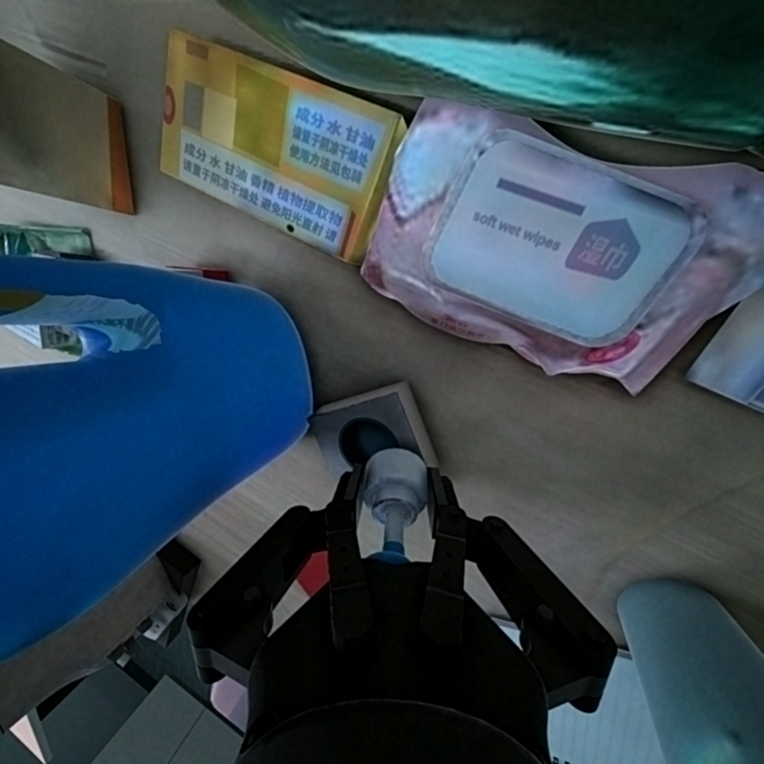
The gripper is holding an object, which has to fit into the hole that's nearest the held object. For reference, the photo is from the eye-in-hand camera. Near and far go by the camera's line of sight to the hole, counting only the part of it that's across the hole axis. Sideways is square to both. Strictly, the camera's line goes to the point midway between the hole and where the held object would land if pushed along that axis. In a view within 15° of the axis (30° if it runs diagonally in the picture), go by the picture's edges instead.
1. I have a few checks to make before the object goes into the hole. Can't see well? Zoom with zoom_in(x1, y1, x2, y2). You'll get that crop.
zoom_in(300, 420, 500, 620)
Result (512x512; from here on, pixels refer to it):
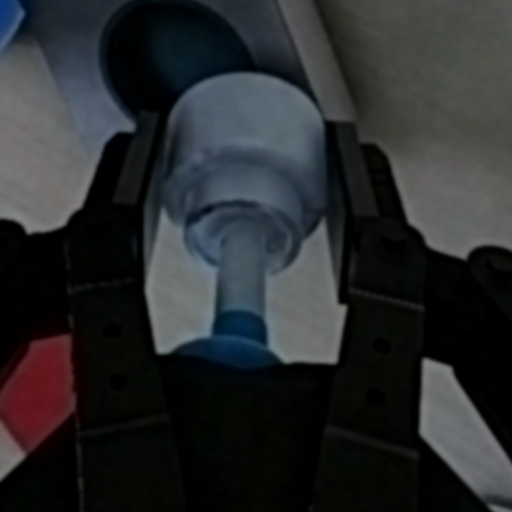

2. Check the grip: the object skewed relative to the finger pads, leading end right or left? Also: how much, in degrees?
right, 0.5°

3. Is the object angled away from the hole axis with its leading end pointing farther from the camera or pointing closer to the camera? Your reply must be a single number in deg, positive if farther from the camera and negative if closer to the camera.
-1.3

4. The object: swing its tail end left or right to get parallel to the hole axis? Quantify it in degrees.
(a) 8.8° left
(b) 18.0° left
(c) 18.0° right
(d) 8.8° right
b

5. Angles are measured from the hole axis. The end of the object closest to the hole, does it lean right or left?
It leans left.

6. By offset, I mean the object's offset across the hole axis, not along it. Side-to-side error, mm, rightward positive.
24.0 mm

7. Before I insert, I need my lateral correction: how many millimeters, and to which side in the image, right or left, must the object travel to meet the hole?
24.0 mm, left

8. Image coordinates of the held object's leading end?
[245, 133]

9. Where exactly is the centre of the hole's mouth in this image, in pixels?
[175, 72]

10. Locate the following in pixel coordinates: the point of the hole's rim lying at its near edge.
[207, 15]

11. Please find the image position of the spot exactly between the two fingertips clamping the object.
[244, 161]

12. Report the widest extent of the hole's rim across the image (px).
154 px

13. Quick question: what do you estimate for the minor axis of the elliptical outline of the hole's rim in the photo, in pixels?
124 px

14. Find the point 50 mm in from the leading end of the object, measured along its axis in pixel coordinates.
[241, 319]

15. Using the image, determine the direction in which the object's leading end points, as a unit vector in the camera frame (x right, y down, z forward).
[0.06, -0.46, 0.89]

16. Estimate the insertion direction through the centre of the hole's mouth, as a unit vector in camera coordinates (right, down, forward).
[0.33, -0.29, 0.90]

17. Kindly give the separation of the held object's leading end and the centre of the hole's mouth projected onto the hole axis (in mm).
6.5 mm

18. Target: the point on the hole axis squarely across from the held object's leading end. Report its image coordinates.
[166, 84]
